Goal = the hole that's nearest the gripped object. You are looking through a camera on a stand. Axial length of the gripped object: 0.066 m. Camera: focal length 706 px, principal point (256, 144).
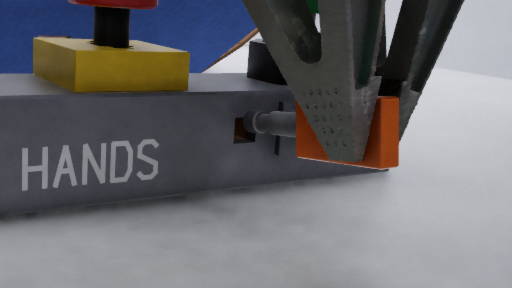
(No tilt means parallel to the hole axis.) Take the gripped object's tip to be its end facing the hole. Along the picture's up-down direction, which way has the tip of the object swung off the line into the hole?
Downward
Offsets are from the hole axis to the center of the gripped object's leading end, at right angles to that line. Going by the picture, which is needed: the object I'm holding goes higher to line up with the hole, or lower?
lower
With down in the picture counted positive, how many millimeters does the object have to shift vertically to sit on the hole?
4 mm
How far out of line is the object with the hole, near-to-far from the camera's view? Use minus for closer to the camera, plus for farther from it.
-2 mm
